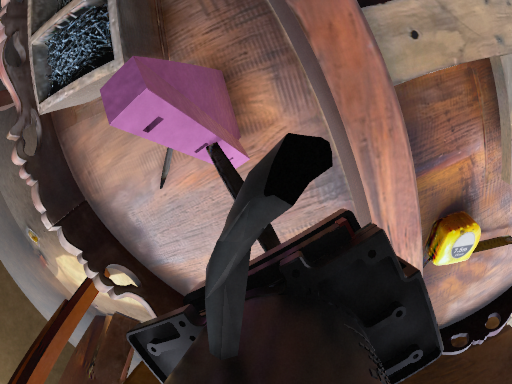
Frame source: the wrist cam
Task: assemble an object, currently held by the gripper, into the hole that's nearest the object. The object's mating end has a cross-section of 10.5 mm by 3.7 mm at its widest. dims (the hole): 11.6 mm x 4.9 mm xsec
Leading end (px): (211, 145)
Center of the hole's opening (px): (201, 147)
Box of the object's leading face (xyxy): [205, 141, 216, 149]
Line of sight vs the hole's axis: 65°
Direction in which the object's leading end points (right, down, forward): [-0.52, -0.84, 0.16]
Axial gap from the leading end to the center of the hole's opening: 1.3 mm
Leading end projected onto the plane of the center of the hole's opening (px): (210, 143)

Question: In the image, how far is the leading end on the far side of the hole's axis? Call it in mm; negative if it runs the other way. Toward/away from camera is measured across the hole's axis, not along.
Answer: 1.9

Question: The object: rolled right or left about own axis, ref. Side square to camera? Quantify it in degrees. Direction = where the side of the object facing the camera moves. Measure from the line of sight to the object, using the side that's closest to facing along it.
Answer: Can't tell exactly from this view: somewhere between 0° and 33° right. I'd look again from closer, or from another side.

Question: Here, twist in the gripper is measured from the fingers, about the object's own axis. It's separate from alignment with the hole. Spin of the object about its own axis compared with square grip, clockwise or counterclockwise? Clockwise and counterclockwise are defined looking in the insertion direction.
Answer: Clockwise

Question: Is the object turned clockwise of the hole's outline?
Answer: Yes.

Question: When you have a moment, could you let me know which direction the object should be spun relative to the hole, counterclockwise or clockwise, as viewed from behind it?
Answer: Counterclockwise

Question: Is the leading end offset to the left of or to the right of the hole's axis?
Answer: Right

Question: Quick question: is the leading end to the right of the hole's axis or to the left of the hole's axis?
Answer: Right
